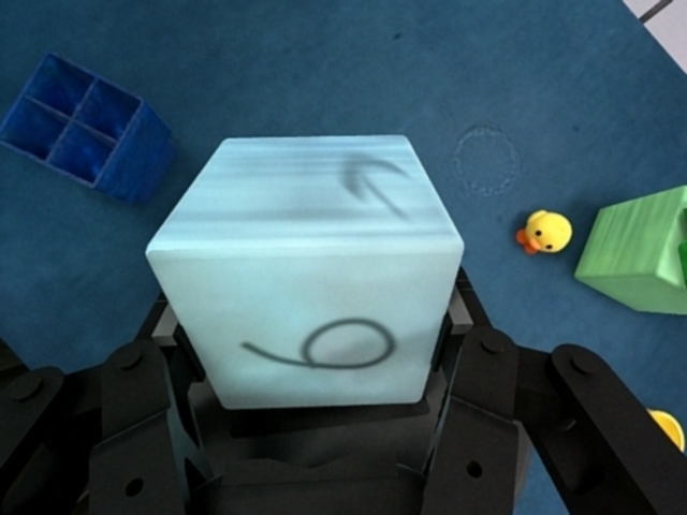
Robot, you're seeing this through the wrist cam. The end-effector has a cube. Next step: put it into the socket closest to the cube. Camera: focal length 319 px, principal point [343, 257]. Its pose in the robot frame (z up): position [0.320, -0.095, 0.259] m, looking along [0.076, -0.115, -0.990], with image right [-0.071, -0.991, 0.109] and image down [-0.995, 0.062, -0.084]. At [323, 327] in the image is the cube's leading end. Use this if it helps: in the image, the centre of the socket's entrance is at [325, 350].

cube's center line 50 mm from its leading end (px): [319, 232]
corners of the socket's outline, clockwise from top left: [252, 308], [383, 297], [432, 414], [227, 439]
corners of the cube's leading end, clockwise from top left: [257, 275], [389, 272], [420, 404], [223, 411]
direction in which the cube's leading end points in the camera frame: [-0.01, 0.78, 0.63]
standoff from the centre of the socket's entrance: 13.2 mm
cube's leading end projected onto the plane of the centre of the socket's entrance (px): [324, 350]

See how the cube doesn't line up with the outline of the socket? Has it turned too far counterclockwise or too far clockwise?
clockwise

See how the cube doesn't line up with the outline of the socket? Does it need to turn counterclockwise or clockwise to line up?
counterclockwise

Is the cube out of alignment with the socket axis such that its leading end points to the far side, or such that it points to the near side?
far side

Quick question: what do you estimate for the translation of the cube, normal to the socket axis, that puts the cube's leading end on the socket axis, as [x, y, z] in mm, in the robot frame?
[-0.3, -0.4, 0.4]

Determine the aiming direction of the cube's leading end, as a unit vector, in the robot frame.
[-0.73, -0.01, -0.69]

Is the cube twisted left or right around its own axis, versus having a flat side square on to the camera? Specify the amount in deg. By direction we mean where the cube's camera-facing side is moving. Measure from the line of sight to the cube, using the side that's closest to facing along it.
left, 2 degrees
